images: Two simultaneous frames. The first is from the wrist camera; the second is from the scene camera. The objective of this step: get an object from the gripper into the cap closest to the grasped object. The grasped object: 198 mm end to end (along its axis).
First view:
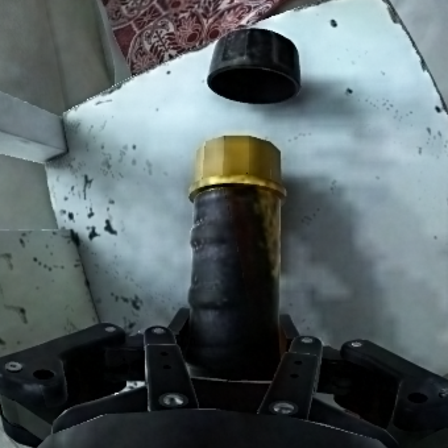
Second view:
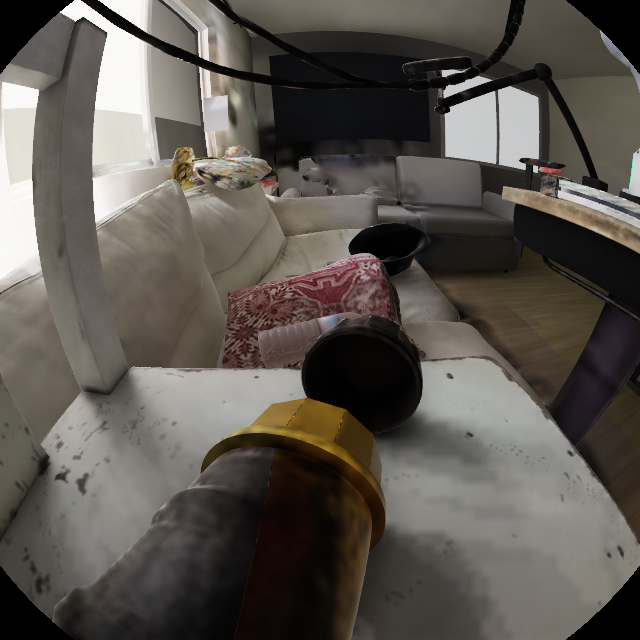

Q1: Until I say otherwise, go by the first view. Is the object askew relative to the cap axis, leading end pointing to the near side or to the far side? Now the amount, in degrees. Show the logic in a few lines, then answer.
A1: If it were straight, the object would be seen about 78° from end-on
It's seen about 64° from end-on
Its back end leans 78 - 64 = 14° to the near side, so its leading end points to the far side
Answer: Far side, 14°
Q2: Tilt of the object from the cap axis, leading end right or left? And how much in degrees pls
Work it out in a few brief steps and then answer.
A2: Leading end at x=238, y=155
50 mm back along its center line: x=236, y=246
If it were straight, that would be at x=230, y=247
The difference has a component of 6.0 px right
At about 1.95 px/mm, that's 6.0 / 1.95 = 3.1 mm
Its back end leans asin(3.1 / 50) = 4° that way, so its leading end points left
Answer: Left, 4°
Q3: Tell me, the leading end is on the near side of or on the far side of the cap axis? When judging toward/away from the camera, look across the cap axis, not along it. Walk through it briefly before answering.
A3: The first view: leading end at x=238, y=155, cap at x=253, y=87
The second view: leading end at x=310, y=460, cap at x=358, y=387
Let g be the gap along the axis, d the offset away from the first view's camera, and s the offset to the right in the first view
s ≈ -4.8 mm
In the first view it looks 37.5 mm out along the axis: 0.92 g + 0.4 d + 0.01 s = 37.5
In the second view it looks 28.8 mm out along the axis: 0.58 g + 0.81 d - 0.04 s = 28.8
Solving: g = 37.0 mm, d = 8.8 mm
Answer: Far side
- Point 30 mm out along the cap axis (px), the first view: x=249, y=139
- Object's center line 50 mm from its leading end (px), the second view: x=246, y=588
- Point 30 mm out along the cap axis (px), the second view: x=337, y=435
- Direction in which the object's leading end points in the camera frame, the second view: [0.22, -0.12, 0.97]
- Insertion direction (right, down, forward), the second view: [0.34, -0.33, 0.88]
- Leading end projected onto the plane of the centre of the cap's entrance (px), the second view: x=342, y=398
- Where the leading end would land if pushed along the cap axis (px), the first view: x=244, y=92
